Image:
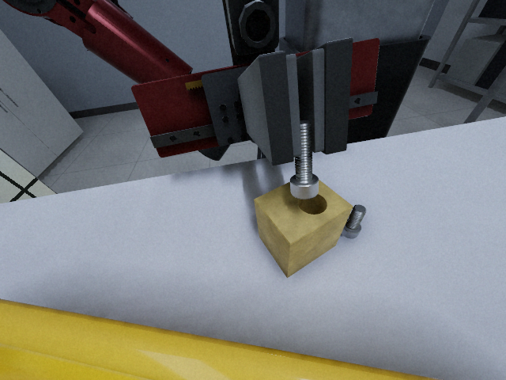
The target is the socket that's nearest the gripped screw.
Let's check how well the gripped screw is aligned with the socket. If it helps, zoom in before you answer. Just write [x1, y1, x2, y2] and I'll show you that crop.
[230, 110, 390, 270]
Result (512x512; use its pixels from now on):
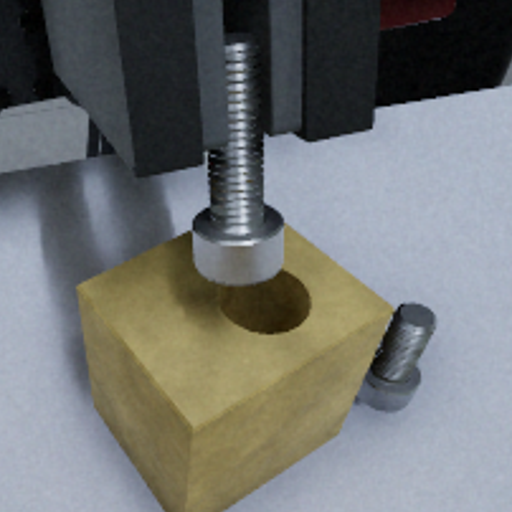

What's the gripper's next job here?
Swing the gripped screw's back end 8° right and 12° closer to the camera, pivoting on its bottom. Shift the gripped screw 3.6 mm right and 3.9 mm farther from the camera. Then guide it straight in.

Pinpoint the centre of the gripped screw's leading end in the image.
(238, 263)

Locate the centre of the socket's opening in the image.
(263, 297)

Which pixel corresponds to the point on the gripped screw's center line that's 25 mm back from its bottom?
(232, 48)

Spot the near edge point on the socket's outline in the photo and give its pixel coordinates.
(258, 333)

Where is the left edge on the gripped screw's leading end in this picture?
(195, 261)

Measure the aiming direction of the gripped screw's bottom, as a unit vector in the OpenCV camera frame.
[0.16, 0.84, 0.52]

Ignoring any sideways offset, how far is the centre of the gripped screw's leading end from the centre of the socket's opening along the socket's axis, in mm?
9.8 mm

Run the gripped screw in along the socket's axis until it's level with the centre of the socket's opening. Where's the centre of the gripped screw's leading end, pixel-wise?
(230, 315)

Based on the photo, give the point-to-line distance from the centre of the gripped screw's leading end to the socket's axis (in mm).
5.3 mm
